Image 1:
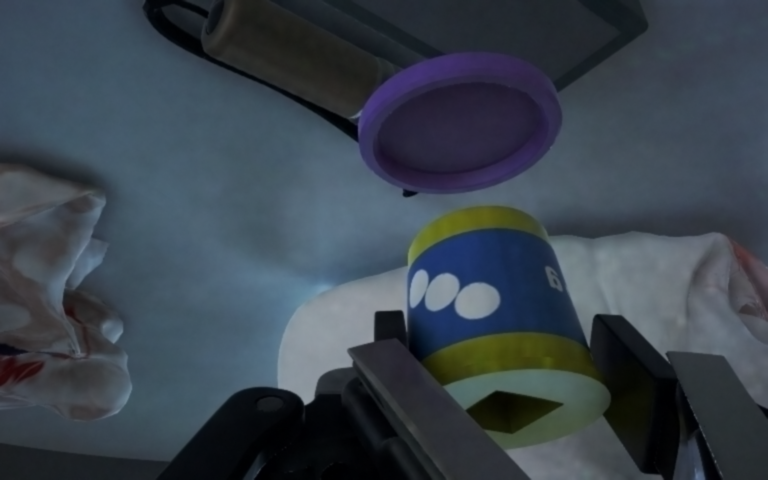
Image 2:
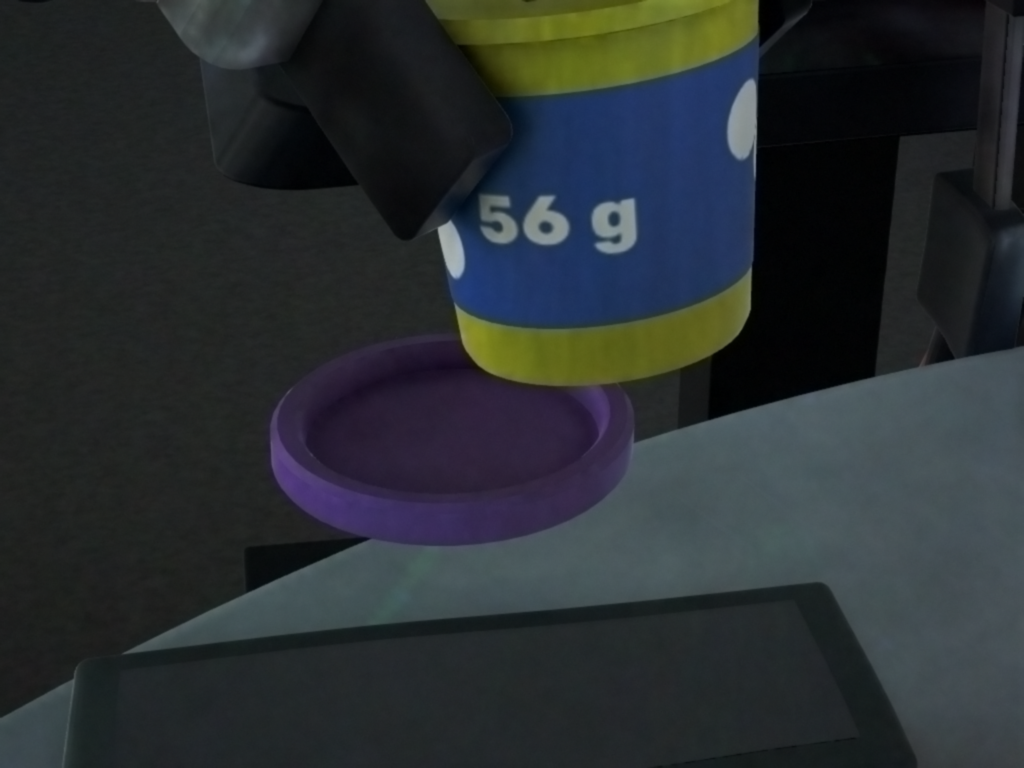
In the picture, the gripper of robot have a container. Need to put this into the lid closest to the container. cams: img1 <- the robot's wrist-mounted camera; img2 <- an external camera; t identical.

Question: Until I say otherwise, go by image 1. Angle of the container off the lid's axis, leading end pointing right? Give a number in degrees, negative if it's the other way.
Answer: -1
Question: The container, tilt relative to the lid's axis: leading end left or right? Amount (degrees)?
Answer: Left, 1°
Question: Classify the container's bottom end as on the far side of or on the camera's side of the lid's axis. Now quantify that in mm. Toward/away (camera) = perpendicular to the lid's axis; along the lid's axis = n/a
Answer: Far side, 24.6 mm
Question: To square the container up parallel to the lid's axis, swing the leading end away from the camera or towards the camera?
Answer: Towards
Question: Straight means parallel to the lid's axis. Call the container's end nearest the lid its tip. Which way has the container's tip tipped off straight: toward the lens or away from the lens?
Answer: Away from the lens, by 9°.
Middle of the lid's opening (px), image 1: (459, 141)
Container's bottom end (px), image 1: (477, 248)
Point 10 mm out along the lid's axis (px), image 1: (464, 174)
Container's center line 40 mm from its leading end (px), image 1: (499, 384)
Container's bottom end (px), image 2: (606, 330)
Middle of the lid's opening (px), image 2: (451, 412)
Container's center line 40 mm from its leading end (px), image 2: (568, 26)
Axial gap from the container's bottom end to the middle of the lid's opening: 18.4 mm
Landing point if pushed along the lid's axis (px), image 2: (606, 454)
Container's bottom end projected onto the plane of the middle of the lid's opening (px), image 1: (469, 191)
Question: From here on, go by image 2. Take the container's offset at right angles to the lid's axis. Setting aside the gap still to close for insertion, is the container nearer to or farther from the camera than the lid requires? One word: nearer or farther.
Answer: nearer
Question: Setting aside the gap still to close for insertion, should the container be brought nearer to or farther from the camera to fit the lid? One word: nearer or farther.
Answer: farther
